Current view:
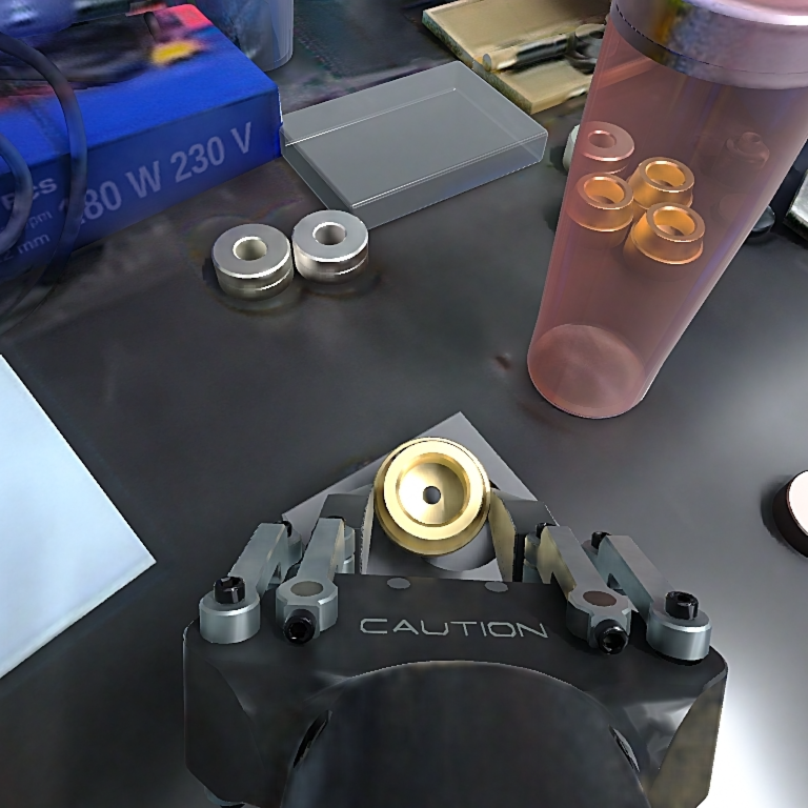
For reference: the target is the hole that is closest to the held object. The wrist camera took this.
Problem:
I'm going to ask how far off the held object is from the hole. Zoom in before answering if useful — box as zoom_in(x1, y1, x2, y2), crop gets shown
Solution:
zoom_in(300, 420, 550, 670)
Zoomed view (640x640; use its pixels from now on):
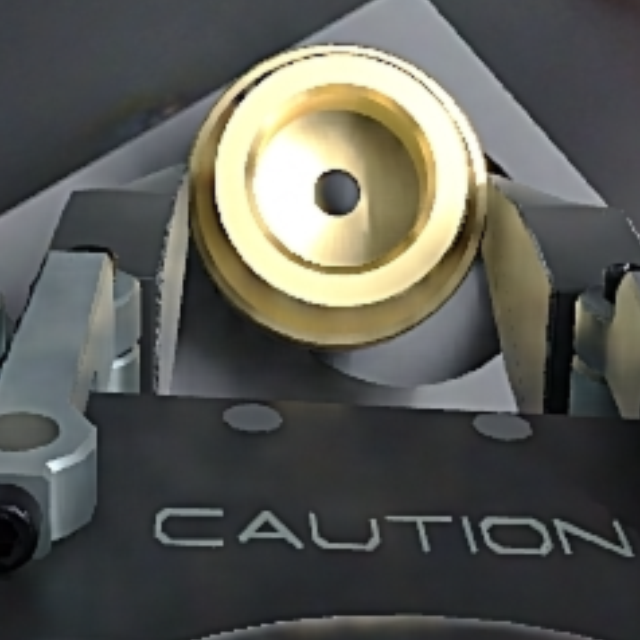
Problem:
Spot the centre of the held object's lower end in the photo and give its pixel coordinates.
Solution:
(332, 206)
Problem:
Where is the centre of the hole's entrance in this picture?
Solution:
(399, 247)
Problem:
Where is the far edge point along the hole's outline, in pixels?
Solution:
(422, 124)
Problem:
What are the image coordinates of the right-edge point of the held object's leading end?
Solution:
(473, 236)
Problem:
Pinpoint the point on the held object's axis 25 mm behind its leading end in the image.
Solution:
(340, 180)
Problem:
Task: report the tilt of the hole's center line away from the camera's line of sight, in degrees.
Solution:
25.1°
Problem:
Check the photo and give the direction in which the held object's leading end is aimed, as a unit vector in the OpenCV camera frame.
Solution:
[0.00, 0.27, 0.96]
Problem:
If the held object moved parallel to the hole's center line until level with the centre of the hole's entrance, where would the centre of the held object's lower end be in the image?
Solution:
(328, 233)
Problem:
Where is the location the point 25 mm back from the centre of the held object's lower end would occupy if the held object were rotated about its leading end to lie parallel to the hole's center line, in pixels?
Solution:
(346, 120)
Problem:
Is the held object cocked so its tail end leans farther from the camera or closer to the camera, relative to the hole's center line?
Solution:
Closer
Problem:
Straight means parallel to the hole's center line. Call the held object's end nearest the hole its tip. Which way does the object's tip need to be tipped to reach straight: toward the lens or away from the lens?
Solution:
Toward the lens, by 18.2°.
